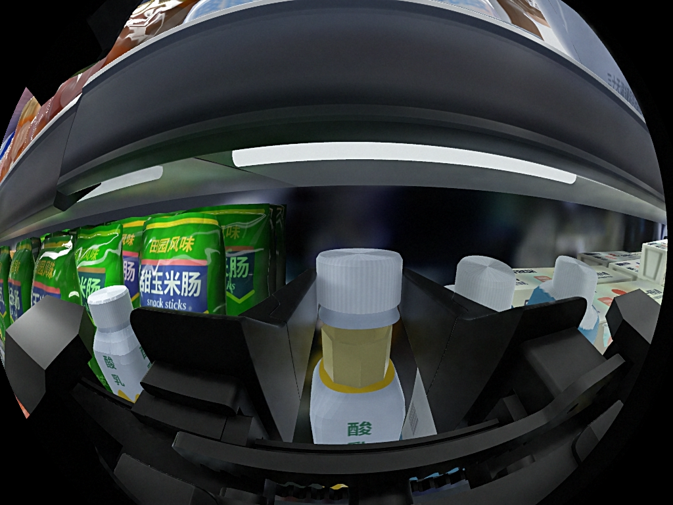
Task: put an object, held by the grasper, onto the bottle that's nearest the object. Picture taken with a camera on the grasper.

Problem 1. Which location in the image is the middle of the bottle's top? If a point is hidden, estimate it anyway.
(357, 326)

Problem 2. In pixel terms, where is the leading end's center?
(358, 311)

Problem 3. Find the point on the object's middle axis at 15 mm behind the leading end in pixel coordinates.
(359, 279)

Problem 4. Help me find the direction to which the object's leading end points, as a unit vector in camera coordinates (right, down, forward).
[0.01, 0.99, 0.14]

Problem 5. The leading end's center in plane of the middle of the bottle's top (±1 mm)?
No

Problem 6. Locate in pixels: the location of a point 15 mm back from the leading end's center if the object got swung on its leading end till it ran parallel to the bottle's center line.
(359, 280)

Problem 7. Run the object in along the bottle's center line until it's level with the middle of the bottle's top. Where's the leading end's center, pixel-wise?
(358, 321)

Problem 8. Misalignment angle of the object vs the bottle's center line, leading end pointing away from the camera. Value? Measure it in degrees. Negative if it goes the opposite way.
-4

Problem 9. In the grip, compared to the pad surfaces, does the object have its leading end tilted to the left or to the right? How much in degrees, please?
0 degrees

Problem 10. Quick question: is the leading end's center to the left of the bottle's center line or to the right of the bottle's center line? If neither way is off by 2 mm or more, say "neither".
neither

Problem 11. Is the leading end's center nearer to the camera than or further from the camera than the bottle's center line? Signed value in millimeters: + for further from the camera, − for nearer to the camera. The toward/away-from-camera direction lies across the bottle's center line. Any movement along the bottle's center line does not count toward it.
5.3
